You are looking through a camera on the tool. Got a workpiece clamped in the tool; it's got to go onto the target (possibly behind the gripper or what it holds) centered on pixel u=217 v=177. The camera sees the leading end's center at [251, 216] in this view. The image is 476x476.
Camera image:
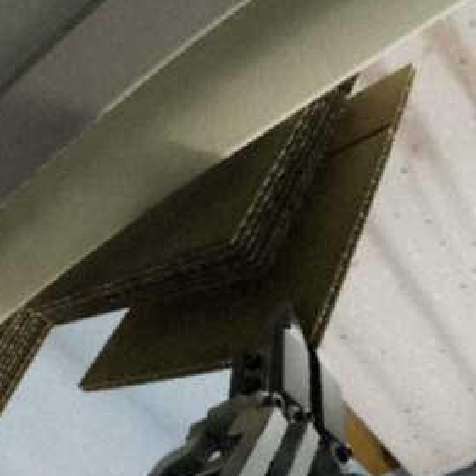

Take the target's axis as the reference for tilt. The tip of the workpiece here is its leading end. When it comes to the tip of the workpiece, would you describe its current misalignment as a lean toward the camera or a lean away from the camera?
Away

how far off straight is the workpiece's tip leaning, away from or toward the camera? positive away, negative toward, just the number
+4.2°

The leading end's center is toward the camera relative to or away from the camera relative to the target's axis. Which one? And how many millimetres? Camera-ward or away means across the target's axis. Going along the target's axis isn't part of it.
Hard to tell from this view: probably between 41.0 mm toward and 26.0 mm toward. I'd look again from closer, or from another side.

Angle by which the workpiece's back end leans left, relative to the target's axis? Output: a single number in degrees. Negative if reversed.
-2.2

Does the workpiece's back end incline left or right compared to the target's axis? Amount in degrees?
2.2 degrees right
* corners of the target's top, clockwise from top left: [196, 135], [375, 42], [267, 276], [52, 327]
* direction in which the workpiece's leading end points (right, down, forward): [-0.64, -0.69, -0.33]
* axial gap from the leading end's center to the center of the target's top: 20.3 mm
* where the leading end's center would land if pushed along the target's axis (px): [229, 189]
